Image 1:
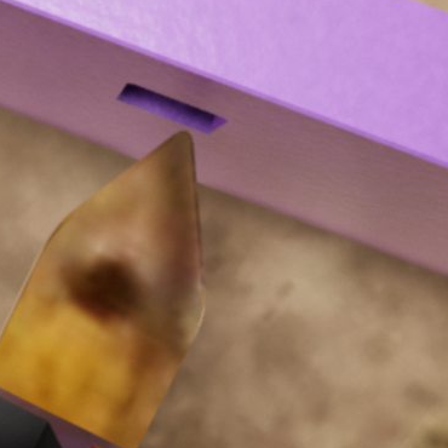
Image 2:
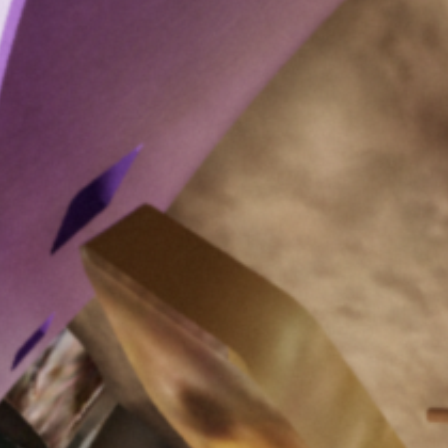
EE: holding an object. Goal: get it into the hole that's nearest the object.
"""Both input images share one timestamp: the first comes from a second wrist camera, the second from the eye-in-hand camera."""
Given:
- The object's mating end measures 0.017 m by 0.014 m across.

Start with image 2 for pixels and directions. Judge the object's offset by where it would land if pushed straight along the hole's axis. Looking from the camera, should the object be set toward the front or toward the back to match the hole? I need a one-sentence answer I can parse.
It should be set toward the back.

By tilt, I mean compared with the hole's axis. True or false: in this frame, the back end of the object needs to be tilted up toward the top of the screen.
True
